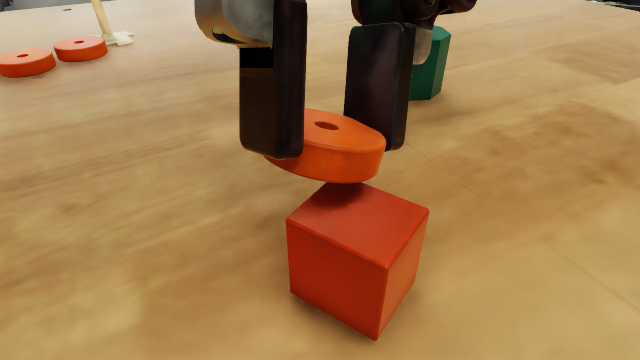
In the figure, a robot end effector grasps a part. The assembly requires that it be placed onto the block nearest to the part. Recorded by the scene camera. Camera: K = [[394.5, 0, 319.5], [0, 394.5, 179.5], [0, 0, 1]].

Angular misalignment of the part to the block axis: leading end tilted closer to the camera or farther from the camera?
Closer
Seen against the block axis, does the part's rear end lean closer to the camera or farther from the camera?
Farther
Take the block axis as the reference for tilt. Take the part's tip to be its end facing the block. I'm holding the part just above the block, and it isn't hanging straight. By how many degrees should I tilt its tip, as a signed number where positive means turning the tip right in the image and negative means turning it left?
11.3°
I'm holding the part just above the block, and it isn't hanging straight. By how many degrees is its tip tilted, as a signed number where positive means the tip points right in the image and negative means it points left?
-11.3°
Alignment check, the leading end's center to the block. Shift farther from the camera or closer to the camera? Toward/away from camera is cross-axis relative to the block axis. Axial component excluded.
Closer
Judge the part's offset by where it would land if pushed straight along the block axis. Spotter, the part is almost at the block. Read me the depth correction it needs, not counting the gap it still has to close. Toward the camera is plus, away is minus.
+14.1 mm
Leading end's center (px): (318, 156)
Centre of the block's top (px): (358, 212)
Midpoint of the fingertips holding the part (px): (326, 151)
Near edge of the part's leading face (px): (317, 181)
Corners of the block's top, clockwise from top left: (282, 218), (336, 170), (431, 206), (388, 268)
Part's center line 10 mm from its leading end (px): (325, 125)
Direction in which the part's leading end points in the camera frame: [-0.20, 0.90, 0.40]
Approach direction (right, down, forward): [0.00, 0.81, 0.59]
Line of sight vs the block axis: 49.3°
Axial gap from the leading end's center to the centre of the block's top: 9.5 mm
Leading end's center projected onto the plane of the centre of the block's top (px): (318, 182)
